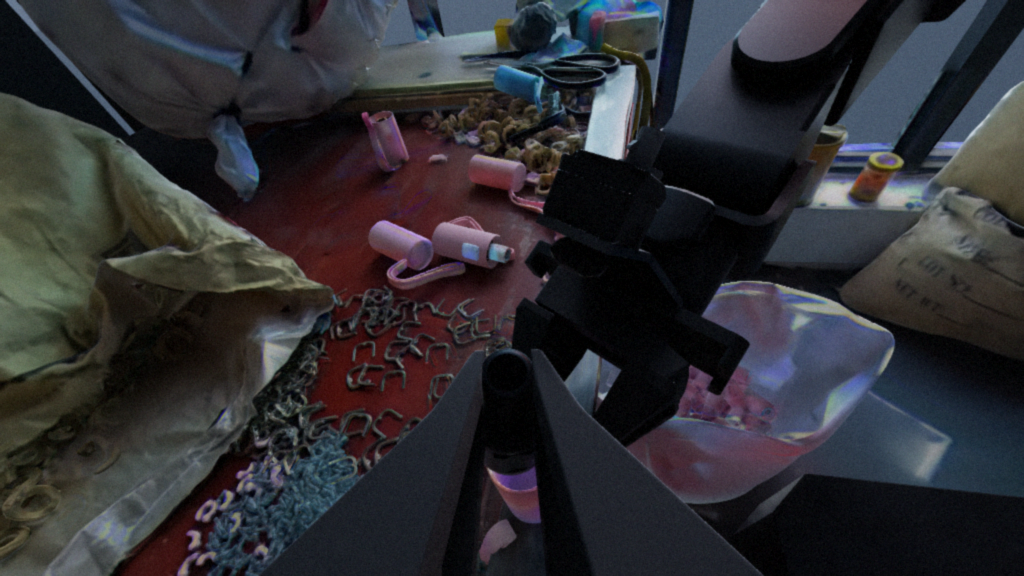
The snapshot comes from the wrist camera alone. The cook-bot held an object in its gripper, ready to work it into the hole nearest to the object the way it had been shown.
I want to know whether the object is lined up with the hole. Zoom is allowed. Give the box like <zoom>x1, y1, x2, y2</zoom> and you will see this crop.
<zoom>380, 240, 660, 520</zoom>
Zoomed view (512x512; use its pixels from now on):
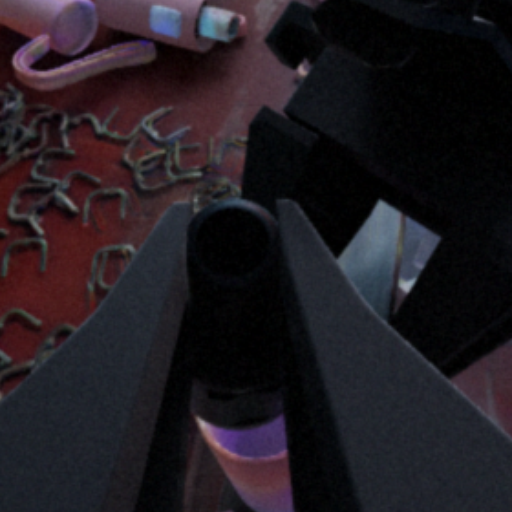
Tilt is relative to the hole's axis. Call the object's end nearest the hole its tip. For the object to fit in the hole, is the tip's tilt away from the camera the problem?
Yes
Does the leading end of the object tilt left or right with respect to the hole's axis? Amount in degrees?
5° left
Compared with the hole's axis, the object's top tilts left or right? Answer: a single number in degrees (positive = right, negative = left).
+5
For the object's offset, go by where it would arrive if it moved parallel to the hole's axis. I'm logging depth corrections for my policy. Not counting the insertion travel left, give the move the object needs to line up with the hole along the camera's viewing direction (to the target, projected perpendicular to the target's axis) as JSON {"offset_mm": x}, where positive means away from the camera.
{"offset_mm": 2}
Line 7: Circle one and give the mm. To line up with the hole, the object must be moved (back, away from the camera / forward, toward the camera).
Back, away from the camera, 2 mm
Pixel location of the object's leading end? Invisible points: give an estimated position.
(238, 357)
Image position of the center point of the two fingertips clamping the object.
(233, 230)
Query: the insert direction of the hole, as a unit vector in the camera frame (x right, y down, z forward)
[0.14, 0.66, 0.74]
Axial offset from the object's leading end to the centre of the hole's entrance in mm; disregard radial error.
28 mm
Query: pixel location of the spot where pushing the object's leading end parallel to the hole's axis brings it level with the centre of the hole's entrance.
(255, 402)
